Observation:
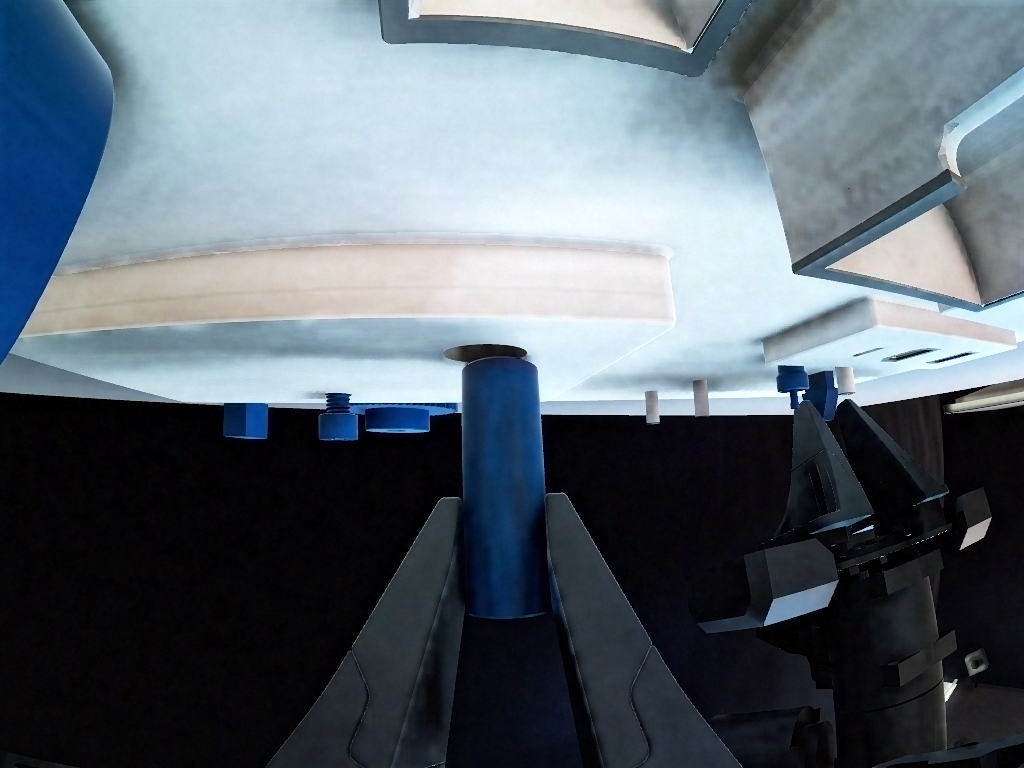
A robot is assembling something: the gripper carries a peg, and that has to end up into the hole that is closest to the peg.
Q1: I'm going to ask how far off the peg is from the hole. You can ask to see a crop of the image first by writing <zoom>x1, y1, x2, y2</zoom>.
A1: <zoom>290, 250, 720, 680</zoom>
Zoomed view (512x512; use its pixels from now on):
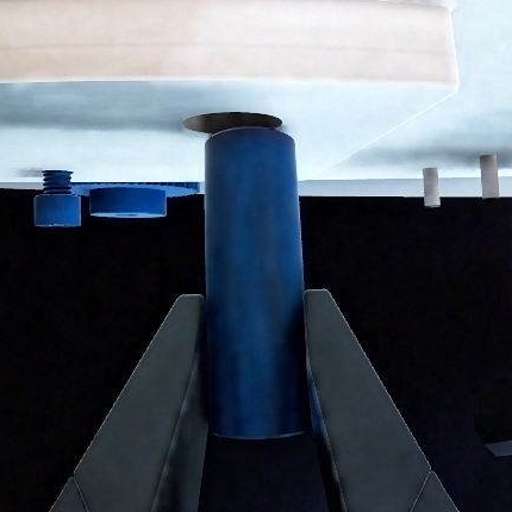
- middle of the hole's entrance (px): (231, 124)
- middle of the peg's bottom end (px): (249, 143)
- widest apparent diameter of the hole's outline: 99 px
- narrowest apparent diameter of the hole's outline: 22 px
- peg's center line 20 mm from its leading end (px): (253, 255)
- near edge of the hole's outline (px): (230, 112)
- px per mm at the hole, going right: 5.9
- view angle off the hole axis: 77 deg
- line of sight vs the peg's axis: 68 deg
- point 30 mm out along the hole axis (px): (235, 304)
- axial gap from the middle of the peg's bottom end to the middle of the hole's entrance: 2.4 mm
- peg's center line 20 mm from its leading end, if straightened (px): (252, 257)
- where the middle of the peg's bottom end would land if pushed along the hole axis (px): (249, 130)

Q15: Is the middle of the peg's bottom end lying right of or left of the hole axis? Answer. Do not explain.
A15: right

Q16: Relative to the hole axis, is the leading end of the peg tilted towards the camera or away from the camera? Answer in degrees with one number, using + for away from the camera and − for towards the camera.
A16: 11

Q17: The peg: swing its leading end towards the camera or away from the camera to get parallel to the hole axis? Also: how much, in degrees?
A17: 11 deg towards

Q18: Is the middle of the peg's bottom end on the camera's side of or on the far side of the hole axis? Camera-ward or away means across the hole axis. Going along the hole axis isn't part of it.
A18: far side

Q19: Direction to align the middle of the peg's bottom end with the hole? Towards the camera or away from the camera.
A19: towards
